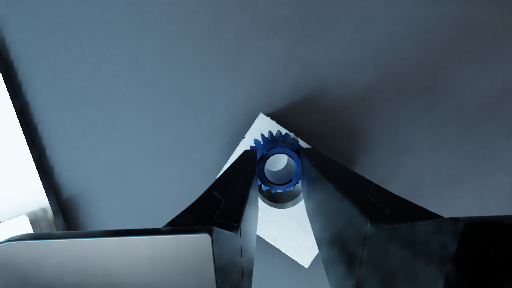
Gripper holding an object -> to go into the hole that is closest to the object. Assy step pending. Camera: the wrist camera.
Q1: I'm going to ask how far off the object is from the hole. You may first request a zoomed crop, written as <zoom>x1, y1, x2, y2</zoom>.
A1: <zoom>200, 80, 360, 240</zoom>
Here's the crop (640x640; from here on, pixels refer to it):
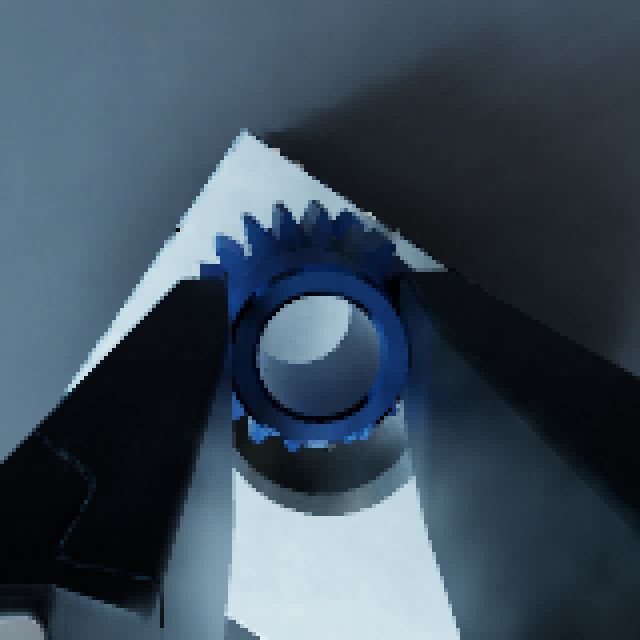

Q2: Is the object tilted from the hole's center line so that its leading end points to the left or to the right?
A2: left

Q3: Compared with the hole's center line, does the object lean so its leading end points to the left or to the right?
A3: left

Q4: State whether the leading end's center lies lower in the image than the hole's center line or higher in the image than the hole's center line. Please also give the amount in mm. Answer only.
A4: higher, 11 mm

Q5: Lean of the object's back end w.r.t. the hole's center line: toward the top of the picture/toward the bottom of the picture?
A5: down

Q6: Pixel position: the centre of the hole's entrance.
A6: (326, 403)

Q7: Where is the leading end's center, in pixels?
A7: (298, 312)

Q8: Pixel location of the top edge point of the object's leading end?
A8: (299, 199)

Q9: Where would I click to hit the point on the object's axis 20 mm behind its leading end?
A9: (318, 357)

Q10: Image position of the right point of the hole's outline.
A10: (440, 404)

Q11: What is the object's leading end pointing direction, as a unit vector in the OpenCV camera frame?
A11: [-0.03, -0.15, 0.99]

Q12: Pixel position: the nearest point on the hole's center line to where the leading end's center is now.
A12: (333, 422)

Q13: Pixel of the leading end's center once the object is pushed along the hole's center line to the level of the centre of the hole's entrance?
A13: (294, 305)

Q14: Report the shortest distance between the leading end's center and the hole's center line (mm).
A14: 11 mm
